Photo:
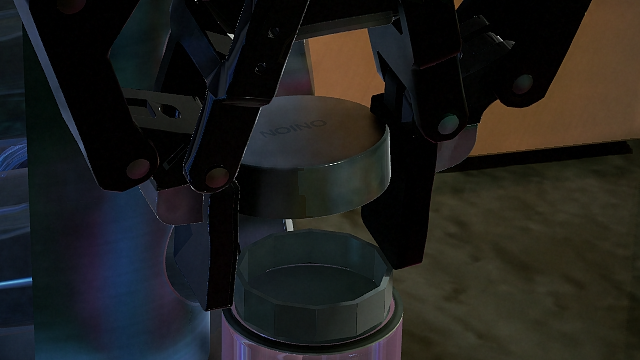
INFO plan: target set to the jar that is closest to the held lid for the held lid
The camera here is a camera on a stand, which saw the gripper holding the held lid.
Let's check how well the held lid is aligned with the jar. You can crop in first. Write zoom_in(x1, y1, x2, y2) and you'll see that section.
zoom_in(130, 50, 440, 360)
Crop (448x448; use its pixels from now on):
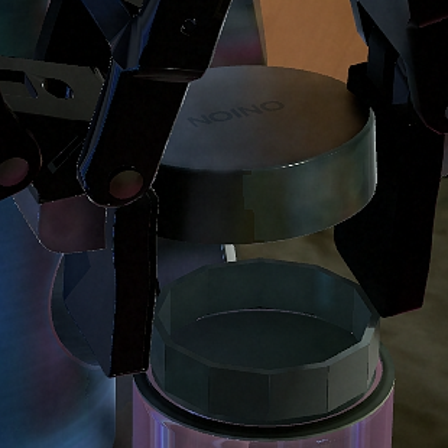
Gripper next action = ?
Swing the held lid's back end 4 degrees right and 4 degrees closer to the camera, pivoting on its lower end. Move the held lid 4 mm right. Then guide it straight on.
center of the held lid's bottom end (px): (240, 188)
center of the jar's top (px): (265, 314)
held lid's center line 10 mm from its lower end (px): (238, 130)
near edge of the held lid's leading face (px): (238, 246)
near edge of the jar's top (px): (264, 374)
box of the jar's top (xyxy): [151, 258, 378, 373]
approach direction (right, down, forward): [-0.02, 0.88, 0.47]
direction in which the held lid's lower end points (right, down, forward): [0.04, 0.91, 0.41]
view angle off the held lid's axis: 66 degrees
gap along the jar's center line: 23 mm
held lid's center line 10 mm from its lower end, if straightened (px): (241, 132)
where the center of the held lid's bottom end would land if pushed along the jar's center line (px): (238, 313)
